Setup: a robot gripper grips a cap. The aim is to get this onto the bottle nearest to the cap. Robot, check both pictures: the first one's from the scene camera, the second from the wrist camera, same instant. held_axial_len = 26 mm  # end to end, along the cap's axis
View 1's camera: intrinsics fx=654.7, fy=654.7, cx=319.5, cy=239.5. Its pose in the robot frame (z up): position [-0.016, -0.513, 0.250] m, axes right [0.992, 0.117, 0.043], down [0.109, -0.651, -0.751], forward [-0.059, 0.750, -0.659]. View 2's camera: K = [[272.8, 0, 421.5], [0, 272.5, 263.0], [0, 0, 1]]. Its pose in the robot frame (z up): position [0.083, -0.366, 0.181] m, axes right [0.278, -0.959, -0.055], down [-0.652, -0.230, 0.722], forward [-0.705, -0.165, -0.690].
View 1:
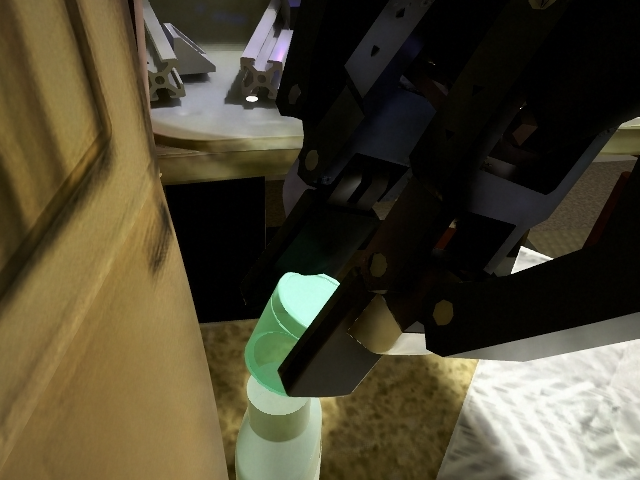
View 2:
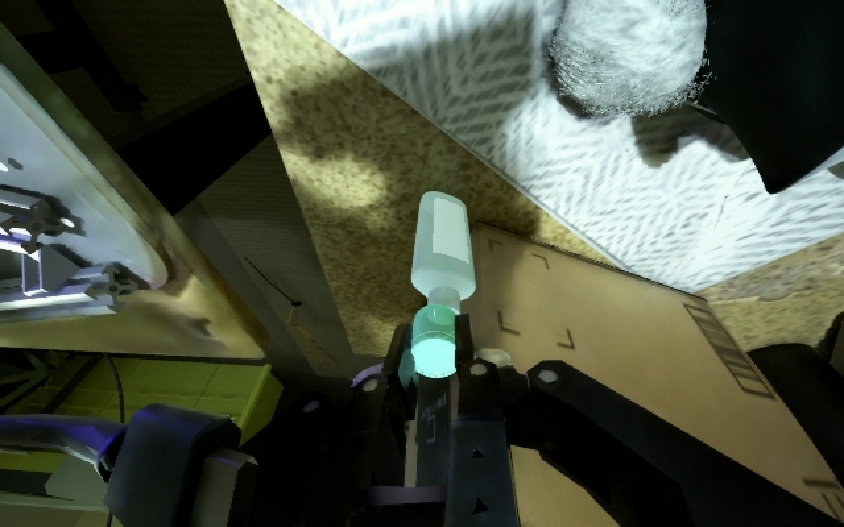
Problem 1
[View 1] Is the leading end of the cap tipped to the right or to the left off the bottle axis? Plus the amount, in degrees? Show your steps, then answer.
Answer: Leading end at [283, 363]
20 mm back along its center line: [311, 314]
If it were straight, that would be at [283, 313]
The difference has a component of 28.1 px to the right
At about 3.95 px/mm, that's 28.1 / 3.95 = 7.1 mm
Its tail end leans asin(7.1 / 20) = 21° that way, so its leading end points to the left
Answer: left, 21°

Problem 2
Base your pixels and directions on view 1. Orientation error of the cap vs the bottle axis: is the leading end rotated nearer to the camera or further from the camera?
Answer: nearer

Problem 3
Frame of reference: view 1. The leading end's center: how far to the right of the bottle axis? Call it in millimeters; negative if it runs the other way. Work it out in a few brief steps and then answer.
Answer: Leading end at [283, 363], bottle at [279, 387]
Gap along the axis ≈ 4.8 mm
Pushed straight on, it lands at [282, 374]
Its miss has a component of 3.7 px to the right
Scale that way ≈ 3.65 px/mm
Offset = 3.7 / 3.65 = 1.0 mm
Answer: 1.0

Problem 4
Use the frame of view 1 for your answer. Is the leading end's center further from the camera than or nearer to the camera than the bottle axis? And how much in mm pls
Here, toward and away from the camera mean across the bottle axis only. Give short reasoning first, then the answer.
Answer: View 1: leading end at [283, 363], bottle at [279, 387]
View 2: leading end at [435, 322], bottle at [443, 316]
Let g be the gap along the axis, d the offset away from view 1's camera, and s the offset to the right in view 1
s ≈ 1.0 mm
In view 1 it looks 6.3 mm out along the axis: 0.59 g + 0.81 d = 6.3
In view 2 it looks 3.1 mm out along the axis: 0.84 g - 0.1 d - 0.53 s = 3.1
Solving: g = 4.8 mm, d = 4.3 mm
Answer: further, 4.3 mm
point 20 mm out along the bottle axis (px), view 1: [279, 339]
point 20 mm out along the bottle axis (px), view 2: [443, 352]
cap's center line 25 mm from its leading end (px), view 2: [435, 358]
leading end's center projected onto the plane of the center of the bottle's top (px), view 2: [436, 314]

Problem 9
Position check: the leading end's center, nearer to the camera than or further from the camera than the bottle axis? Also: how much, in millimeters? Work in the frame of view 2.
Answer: nearer, 1.7 mm
